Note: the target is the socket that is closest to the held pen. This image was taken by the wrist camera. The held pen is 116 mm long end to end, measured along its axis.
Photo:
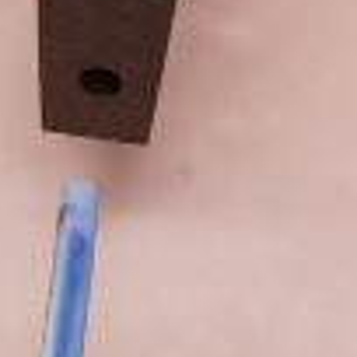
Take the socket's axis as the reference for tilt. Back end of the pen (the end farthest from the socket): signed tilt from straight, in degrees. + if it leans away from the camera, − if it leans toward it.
-4°
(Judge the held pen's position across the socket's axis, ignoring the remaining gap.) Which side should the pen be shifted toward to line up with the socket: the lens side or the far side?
the lens side
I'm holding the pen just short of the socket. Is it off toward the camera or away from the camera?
It's off away from the camera.
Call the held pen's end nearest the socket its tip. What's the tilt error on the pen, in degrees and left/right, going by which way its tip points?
3° left
